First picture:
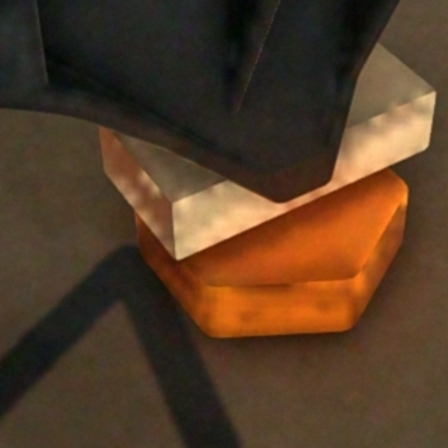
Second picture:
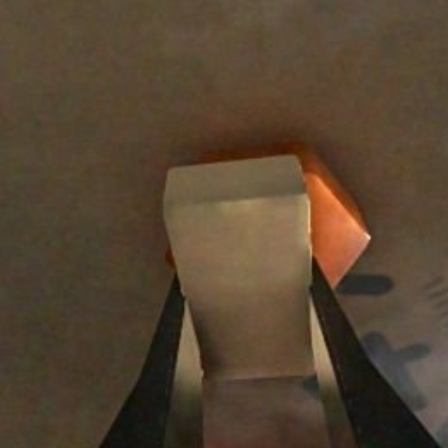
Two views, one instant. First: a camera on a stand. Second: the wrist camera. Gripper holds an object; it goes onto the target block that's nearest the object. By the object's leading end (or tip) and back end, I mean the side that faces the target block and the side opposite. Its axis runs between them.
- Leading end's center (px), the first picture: (267, 161)
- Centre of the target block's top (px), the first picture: (271, 192)
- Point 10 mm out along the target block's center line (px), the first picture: (271, 154)
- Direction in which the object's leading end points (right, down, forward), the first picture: [0.02, 0.70, 0.71]
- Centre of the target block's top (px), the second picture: (265, 251)
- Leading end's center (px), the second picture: (244, 254)
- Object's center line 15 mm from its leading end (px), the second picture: (248, 303)
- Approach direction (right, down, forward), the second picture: [0.02, -0.51, 0.86]
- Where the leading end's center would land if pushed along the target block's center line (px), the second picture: (244, 246)
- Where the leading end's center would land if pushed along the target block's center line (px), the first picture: (267, 172)

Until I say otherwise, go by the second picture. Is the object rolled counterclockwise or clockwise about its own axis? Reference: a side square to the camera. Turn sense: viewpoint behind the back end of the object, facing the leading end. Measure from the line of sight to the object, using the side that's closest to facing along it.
Counterclockwise

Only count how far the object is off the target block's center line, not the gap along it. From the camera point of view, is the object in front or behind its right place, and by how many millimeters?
In front, 2.4 mm

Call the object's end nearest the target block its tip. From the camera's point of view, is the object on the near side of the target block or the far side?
The near side.

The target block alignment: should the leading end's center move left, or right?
Right

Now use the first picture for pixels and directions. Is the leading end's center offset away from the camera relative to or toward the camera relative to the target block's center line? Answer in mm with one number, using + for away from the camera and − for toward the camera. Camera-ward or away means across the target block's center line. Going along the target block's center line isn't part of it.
5.8

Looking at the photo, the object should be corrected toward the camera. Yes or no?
Yes
